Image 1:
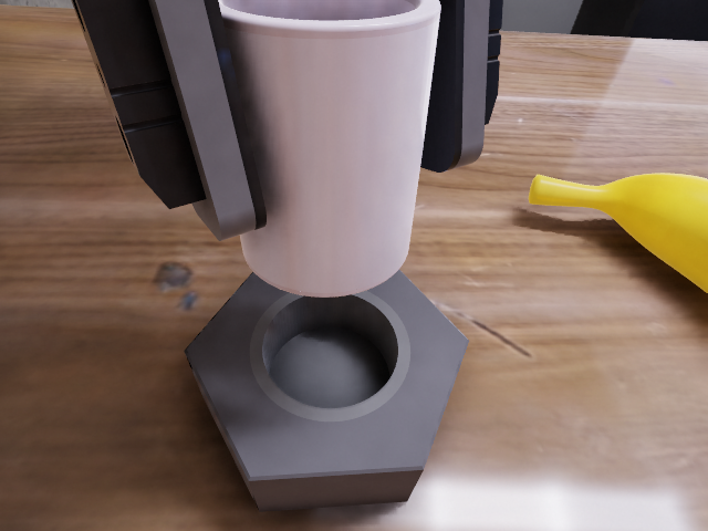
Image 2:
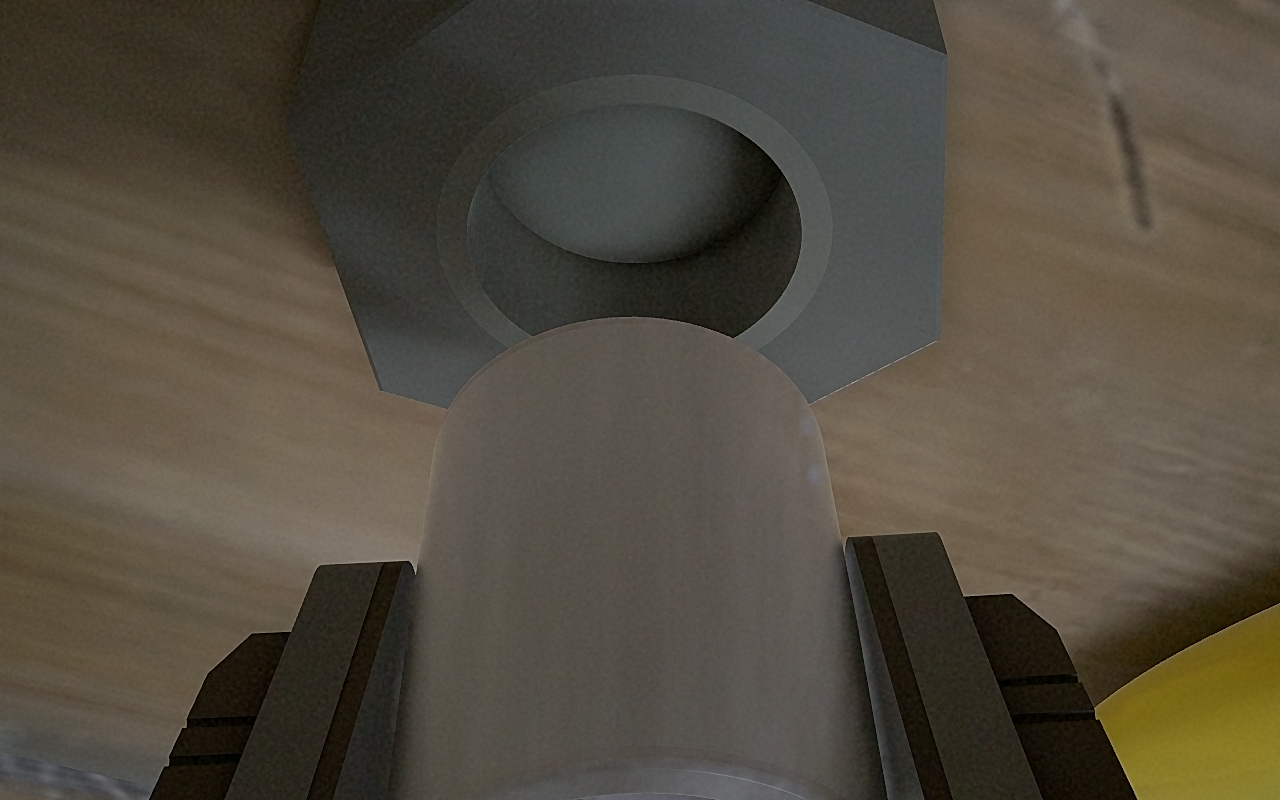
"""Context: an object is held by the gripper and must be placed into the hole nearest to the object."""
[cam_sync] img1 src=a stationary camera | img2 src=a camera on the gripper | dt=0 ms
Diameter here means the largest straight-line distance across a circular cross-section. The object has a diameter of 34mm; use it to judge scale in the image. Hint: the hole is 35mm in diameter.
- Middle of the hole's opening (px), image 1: (331, 344)
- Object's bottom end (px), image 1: (326, 240)
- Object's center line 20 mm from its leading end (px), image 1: (324, 150)
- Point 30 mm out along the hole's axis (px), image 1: (334, 266)
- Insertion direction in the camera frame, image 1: [-0.06, 0.68, 0.73]
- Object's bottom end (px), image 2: (629, 472)
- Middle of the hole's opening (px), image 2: (634, 243)
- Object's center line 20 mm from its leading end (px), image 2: (633, 647)
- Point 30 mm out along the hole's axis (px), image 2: (633, 456)
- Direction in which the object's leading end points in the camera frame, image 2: [-0.02, -0.63, 0.78]
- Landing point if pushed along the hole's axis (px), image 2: (630, 219)
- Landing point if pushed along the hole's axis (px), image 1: (324, 335)
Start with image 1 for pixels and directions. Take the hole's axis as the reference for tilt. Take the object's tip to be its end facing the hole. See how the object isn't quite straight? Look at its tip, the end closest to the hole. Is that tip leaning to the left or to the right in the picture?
Right
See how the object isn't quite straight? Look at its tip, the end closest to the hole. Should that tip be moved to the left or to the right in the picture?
Left
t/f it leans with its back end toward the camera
false
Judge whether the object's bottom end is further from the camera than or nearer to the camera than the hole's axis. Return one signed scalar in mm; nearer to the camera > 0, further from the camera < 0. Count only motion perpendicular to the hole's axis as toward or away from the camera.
-2.7
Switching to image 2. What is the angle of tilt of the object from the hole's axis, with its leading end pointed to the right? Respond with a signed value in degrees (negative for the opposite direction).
-1
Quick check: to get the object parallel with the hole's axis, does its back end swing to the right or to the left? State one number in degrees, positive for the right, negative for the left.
-1
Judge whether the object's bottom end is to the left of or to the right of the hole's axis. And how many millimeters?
0.4 mm left
